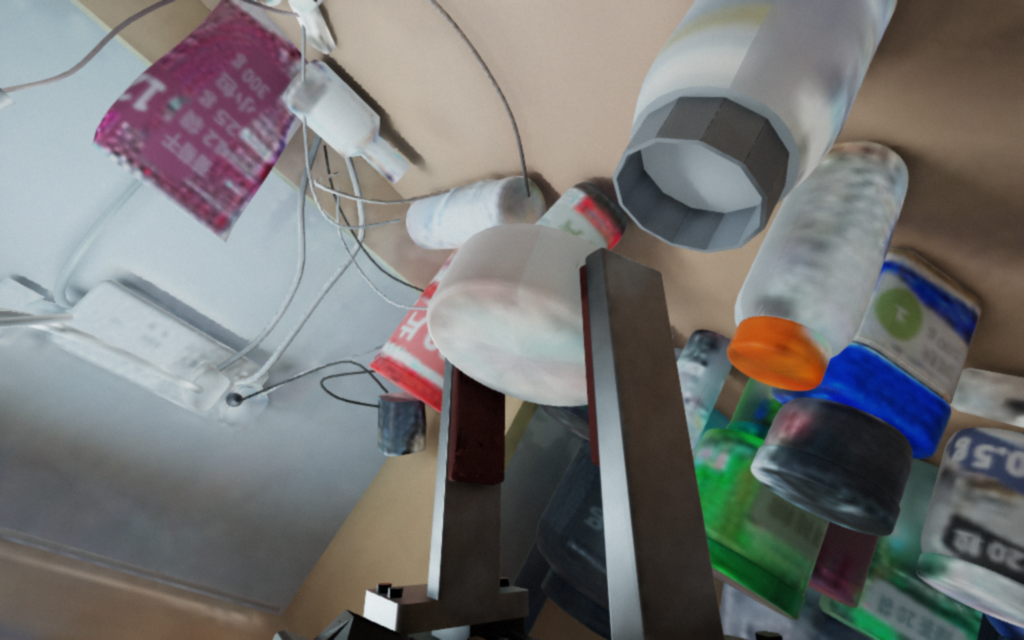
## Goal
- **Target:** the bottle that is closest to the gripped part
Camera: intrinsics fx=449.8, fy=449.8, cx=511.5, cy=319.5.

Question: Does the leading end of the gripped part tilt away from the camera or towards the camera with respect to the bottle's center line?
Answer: Away

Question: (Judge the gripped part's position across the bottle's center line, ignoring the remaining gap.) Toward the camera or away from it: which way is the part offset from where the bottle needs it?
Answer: Away

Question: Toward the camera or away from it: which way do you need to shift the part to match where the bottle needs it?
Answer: Toward

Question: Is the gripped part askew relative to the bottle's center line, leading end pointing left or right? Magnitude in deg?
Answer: 11° left

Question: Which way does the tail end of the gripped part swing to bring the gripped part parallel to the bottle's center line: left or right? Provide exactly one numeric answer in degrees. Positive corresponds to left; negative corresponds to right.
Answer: 11

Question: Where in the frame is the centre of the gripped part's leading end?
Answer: (542, 295)

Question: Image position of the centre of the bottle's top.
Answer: (683, 201)

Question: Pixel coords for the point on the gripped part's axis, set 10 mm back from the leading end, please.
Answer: (532, 324)

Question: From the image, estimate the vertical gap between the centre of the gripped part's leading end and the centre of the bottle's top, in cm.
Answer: 4.7

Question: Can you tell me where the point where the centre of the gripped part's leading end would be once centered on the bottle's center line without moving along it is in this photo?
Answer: (610, 332)

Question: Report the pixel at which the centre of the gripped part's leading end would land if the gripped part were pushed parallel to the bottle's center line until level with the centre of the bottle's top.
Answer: (620, 172)
